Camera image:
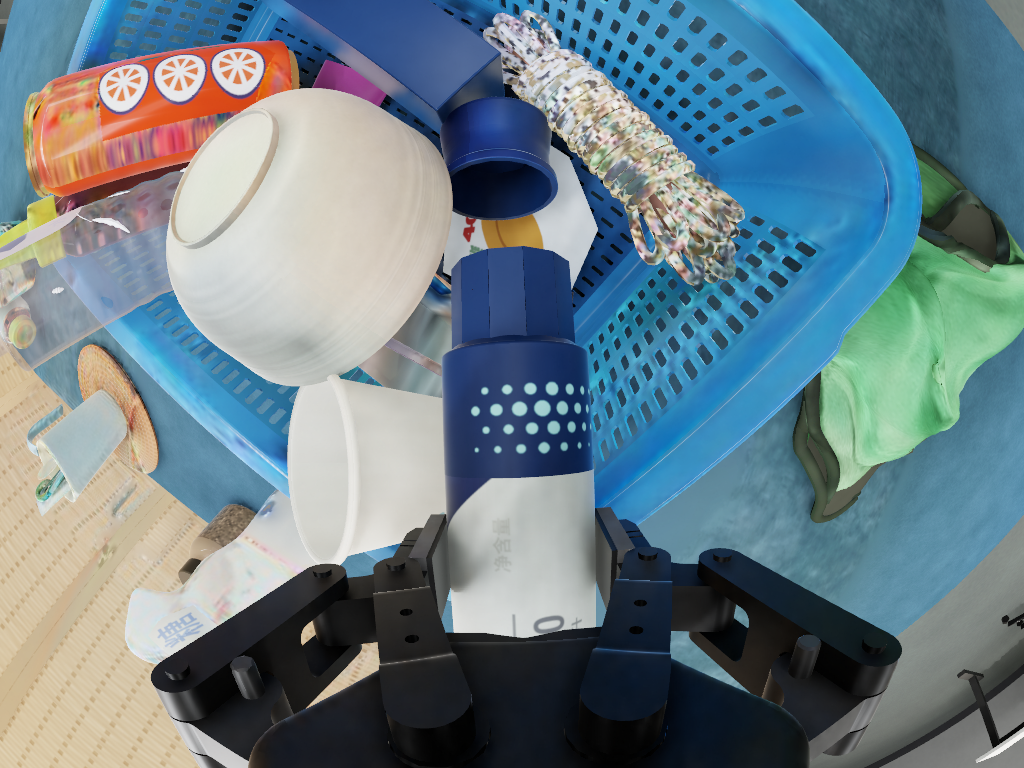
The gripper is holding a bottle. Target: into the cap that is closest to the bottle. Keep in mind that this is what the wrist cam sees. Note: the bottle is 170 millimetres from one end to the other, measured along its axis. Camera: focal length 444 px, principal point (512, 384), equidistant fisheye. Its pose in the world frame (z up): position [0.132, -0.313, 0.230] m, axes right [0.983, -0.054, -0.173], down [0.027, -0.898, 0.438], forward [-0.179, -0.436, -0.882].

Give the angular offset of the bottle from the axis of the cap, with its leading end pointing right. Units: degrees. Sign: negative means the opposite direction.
0

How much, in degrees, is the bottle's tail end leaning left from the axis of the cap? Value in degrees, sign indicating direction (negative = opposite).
0

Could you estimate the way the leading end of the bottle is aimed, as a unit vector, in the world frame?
[-0.09, 0.84, -0.53]

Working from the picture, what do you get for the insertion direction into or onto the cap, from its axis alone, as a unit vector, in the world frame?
[-0.09, 0.83, -0.55]

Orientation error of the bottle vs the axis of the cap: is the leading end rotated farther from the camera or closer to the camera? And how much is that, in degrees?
1° closer

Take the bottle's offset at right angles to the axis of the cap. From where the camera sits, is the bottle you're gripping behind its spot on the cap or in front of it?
In front
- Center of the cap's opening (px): (497, 192)
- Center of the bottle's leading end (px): (511, 270)
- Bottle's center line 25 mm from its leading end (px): (513, 339)
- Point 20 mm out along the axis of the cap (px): (499, 235)
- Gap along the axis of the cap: 38 mm
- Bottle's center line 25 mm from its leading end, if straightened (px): (514, 338)
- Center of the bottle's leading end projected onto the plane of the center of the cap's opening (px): (506, 182)
